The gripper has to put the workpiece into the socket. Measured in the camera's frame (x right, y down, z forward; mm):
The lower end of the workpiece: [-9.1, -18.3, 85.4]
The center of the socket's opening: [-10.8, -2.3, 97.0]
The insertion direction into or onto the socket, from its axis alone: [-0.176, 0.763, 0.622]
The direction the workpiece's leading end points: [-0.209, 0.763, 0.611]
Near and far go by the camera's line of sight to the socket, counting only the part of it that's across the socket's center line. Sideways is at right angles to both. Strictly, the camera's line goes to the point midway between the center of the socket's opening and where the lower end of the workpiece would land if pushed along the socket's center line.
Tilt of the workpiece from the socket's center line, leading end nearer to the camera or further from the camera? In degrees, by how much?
0°

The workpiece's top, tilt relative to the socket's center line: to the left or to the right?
Right

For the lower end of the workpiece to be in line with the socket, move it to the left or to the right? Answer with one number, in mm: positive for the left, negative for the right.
-1.8

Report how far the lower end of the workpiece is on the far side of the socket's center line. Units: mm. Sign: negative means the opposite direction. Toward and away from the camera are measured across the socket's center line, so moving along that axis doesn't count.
1.2
